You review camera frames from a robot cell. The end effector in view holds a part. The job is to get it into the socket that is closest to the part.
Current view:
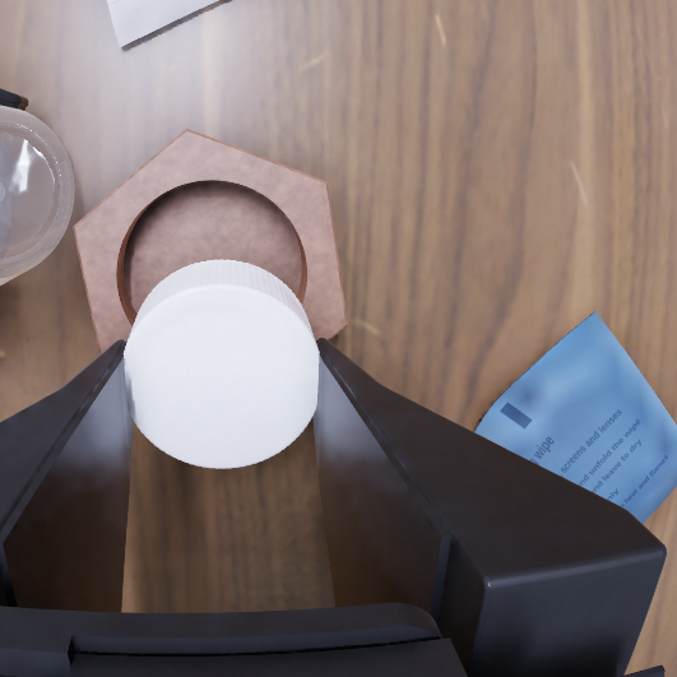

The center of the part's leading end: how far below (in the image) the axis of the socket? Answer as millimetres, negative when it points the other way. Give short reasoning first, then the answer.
Leading end at (221, 347), socket at (211, 276)
Gap along the axis ≈ 13.6 mm
Pushed straight in, it lands at (221, 330)
Its miss has a component of 54.0 px toward the bottom of the picture
Scale that way ≈ 4.39 px/mm
Offset = 54.0 / 4.39 = 12.3 mm
So: +12.3
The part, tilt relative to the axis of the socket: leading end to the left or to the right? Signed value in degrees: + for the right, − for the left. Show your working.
Leading end at (221, 347)
10 mm back along its center line: (221, 366)
If it were straight, that would be at (221, 361)
The difference has a component of 0.3 px to the left
At about 5.24 px/mm, that's 0.3 / 5.24 = 0.1 mm
Its rear end leans asin(0.1 / 10) = 1° that way, so its leading end points to the right
So: +1
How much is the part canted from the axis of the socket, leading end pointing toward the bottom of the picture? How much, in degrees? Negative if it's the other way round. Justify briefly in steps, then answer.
Leading end at (221, 347)
10 mm back along its center line: (221, 366)
If it were straight, that would be at (221, 361)
The difference has a component of 4.9 px toward the bottom of the picture
At about 5.01 px/mm, that's 4.9 / 5.01 = 1.0 mm
Its rear end leans asin(1.0 / 10) = 6° that way, so its leading end points toward the top of the picture
So: -6
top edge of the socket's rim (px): (209, 180)
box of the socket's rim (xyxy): [116, 180, 306, 368]
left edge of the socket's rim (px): (116, 279)
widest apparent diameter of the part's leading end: 179 px
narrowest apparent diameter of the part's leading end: 166 px
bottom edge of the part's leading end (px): (224, 426)
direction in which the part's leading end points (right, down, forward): [-0.11, -0.32, 0.94]
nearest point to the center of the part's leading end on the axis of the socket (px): (210, 288)
